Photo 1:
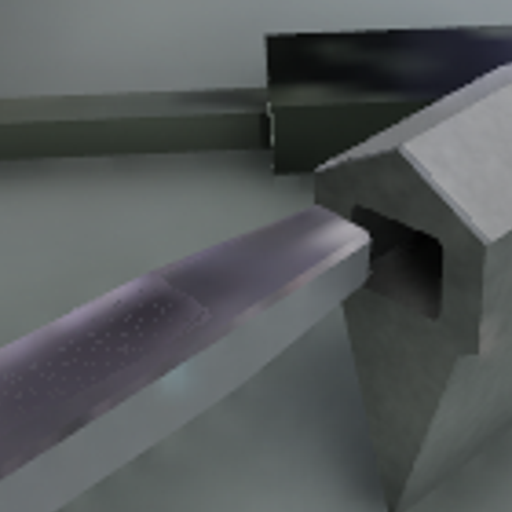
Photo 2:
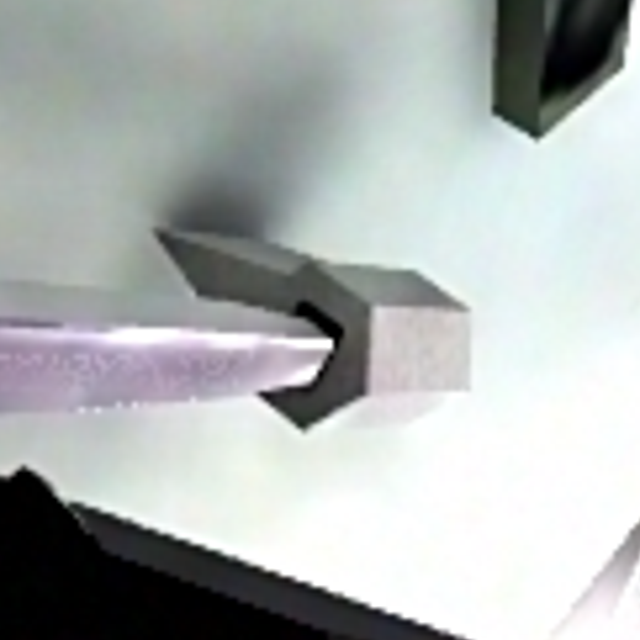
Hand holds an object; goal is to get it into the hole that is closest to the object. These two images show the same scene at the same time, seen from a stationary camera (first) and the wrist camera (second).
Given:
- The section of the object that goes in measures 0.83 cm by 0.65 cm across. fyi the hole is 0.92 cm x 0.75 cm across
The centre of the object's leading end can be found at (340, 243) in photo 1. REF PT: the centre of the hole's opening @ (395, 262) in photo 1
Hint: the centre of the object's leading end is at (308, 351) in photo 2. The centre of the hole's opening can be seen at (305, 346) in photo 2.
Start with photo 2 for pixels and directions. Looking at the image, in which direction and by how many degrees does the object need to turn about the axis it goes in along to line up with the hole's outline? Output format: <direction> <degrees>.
counterclockwise 7
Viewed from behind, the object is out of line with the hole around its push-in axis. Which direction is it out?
Clockwise
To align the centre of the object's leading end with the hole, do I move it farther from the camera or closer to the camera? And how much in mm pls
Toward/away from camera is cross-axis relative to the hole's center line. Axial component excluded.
farther, 4 mm
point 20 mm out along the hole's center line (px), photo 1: (215, 376)
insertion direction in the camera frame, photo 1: [0.66, -0.47, 0.58]
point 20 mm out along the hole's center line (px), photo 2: (200, 345)
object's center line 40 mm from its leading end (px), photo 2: (64, 348)
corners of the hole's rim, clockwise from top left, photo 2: (300, 295), (346, 330), (310, 397), (265, 362)
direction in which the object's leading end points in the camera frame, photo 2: [0.56, -0.04, 0.83]
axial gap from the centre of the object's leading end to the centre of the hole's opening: 5 mm
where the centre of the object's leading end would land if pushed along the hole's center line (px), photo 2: (331, 351)
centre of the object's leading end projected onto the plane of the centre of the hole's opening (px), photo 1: (381, 218)
